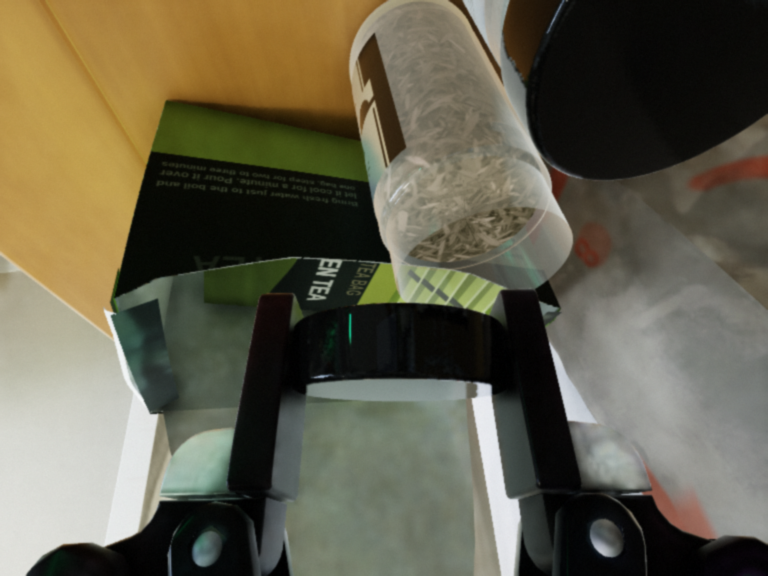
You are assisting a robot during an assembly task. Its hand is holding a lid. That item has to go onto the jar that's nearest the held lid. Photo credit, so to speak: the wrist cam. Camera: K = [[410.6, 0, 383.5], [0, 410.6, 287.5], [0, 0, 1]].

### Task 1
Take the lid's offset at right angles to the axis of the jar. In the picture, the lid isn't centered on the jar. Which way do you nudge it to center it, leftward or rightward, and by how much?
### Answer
Rightward, 22 mm
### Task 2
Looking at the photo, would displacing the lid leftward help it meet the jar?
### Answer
No
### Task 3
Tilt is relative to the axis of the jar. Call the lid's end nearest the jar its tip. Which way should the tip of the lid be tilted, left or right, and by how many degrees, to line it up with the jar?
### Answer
Left, 11.5 degrees
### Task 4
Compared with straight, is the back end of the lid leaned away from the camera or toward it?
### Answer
Away from the camera
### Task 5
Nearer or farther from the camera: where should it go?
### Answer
nearer
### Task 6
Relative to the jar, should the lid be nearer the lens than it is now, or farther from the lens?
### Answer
Nearer
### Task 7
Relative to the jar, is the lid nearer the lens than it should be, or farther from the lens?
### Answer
Farther
